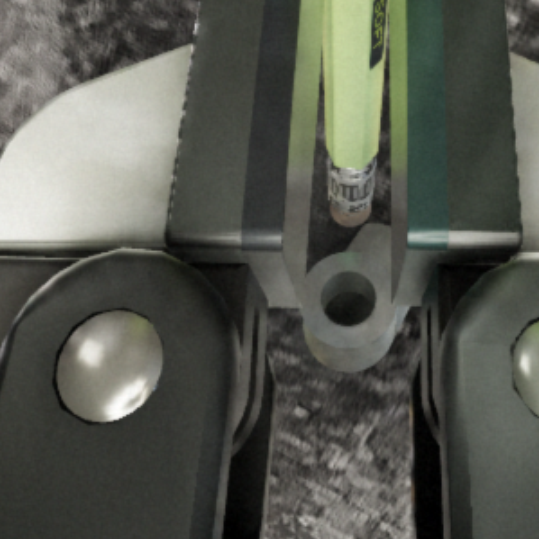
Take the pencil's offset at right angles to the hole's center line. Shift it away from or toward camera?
Toward
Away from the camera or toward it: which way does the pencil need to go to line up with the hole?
toward
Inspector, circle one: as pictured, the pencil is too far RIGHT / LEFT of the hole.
Right
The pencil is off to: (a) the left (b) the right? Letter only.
b
